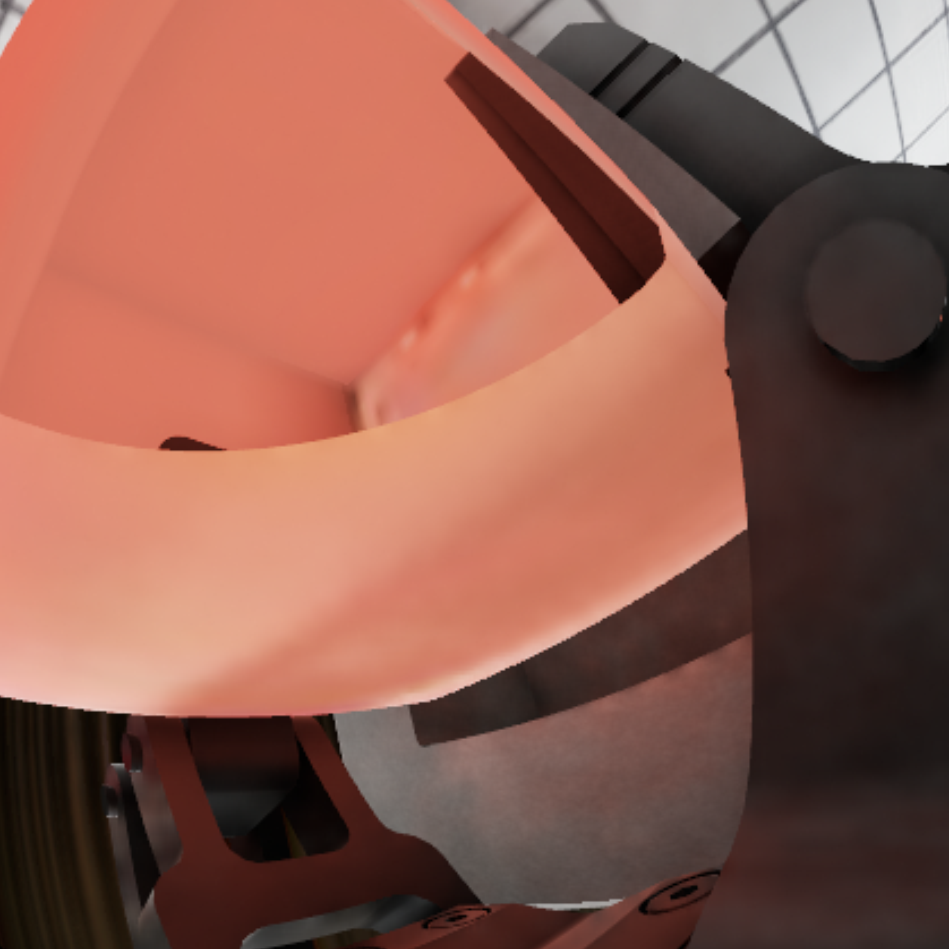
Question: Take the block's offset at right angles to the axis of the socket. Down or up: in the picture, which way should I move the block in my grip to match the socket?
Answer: down
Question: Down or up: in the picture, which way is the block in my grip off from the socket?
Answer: up
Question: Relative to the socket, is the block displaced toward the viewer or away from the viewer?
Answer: Away from the viewer
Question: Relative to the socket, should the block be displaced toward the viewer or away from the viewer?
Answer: Toward the viewer
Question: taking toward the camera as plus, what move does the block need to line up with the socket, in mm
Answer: +3.2 mm
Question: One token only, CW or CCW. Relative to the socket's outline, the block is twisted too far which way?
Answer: CCW
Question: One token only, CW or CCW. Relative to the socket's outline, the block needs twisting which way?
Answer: CW
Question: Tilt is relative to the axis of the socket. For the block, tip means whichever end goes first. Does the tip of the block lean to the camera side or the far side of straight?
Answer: It leans to the far side, by 2°.
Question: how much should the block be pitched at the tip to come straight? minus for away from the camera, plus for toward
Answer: +2°
